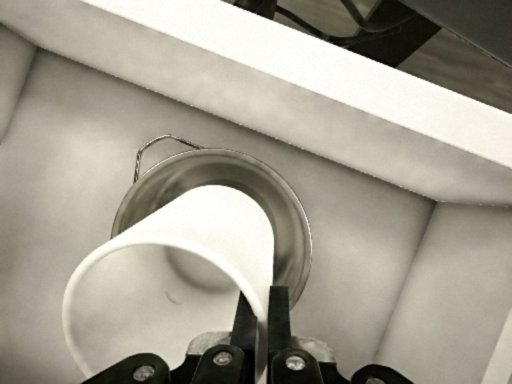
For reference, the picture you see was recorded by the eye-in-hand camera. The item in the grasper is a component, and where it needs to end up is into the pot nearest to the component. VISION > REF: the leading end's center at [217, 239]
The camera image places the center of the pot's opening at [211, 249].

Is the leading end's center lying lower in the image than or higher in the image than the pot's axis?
Higher
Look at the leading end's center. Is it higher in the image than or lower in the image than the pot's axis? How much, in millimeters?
Higher, 7.1 mm
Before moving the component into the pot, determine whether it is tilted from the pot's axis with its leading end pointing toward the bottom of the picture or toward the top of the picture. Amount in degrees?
Up, 13 deg
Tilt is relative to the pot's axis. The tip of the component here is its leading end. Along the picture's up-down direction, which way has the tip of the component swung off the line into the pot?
Upward
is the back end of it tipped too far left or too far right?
left
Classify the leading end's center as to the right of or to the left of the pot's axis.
Right
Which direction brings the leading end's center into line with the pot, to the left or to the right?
Left
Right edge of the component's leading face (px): [273, 242]
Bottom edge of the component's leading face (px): [220, 290]
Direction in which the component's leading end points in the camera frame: [0.11, -0.25, 0.96]
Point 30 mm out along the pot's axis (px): [203, 260]
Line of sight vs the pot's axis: 13 deg
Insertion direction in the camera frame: [0.00, -0.02, 1.00]
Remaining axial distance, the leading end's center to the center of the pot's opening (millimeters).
Can't tell exactly when looking along the axis: roughly 0 to 17 mm. A side view would help.
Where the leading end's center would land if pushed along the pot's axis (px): [218, 237]
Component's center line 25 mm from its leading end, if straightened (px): [211, 247]
